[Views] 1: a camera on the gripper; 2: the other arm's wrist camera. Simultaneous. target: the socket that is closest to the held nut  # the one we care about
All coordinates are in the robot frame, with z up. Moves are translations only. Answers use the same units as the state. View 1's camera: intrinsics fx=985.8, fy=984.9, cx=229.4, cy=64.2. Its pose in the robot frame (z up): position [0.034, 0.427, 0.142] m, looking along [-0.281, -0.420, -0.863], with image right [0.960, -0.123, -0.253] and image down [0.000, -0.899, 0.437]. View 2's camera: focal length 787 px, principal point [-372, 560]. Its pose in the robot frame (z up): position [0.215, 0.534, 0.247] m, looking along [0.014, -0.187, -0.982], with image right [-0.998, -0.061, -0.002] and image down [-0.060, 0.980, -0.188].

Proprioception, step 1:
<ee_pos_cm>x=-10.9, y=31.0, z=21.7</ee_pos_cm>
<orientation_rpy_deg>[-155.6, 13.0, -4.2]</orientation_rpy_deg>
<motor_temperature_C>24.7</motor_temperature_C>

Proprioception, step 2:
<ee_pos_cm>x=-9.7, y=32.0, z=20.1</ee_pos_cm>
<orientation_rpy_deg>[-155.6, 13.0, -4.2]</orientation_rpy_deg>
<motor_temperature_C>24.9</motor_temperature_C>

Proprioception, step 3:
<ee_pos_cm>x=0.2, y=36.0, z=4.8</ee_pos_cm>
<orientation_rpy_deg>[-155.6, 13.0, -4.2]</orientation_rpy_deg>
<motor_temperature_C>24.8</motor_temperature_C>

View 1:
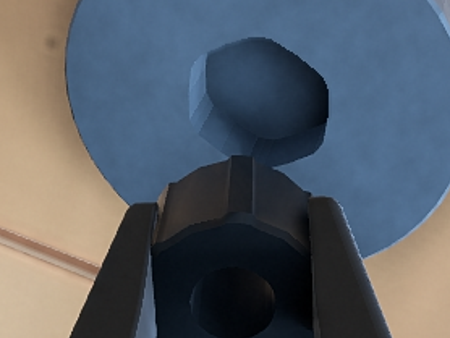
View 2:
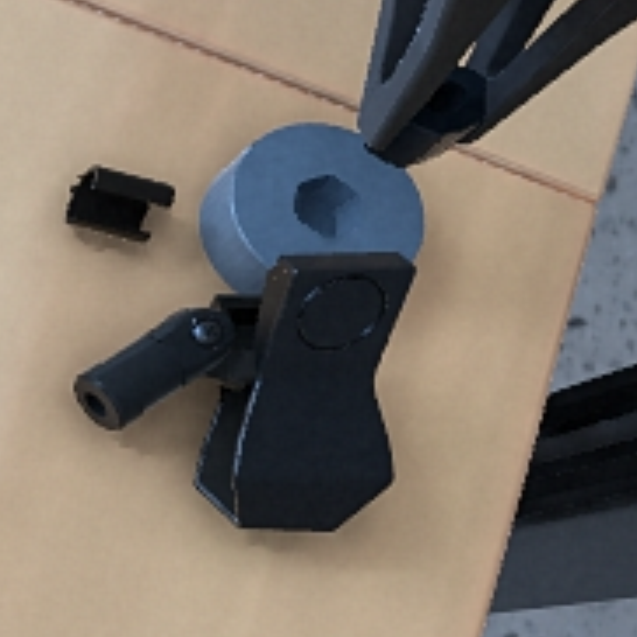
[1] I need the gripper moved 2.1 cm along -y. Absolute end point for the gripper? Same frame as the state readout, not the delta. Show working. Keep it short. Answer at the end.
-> Now at x=0.2, y=36.0, z=4.8
Move by x=0.0, y=-2.1, z=0.0
x: 0.2 + 0.0 = 0.2
y: 36.0 - 2.1 = 33.9
z: 4.8 + 0.0 = 4.8
=> x=0.2, y=33.9, z=4.8

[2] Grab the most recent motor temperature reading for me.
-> 24.8 C
